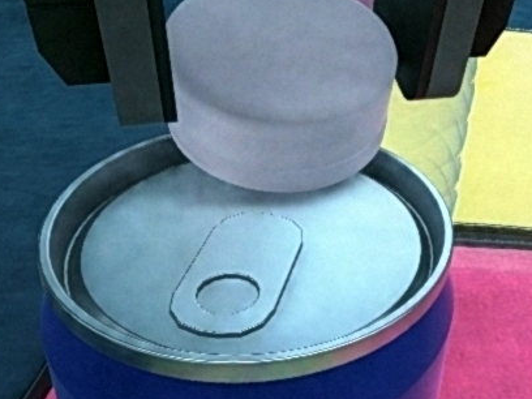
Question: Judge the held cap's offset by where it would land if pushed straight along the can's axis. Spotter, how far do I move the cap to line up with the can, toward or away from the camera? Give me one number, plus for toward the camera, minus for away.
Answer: +22.0 mm
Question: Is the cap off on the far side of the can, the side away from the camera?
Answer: Yes
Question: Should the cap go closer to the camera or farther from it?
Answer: Closer
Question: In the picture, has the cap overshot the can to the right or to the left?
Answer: It has overshot to the right.
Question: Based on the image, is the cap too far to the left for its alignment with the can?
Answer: No
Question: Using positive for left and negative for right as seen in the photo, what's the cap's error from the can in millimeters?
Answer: -2.9 mm
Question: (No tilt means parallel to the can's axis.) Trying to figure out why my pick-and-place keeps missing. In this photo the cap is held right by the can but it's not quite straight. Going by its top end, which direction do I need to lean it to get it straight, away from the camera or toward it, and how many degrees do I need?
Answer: Away from the camera, 14°
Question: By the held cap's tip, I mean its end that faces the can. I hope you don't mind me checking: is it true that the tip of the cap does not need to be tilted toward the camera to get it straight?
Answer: No
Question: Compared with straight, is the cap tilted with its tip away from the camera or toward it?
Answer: It's tilted with its tip away from the camera.
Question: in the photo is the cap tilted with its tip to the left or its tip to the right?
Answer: left
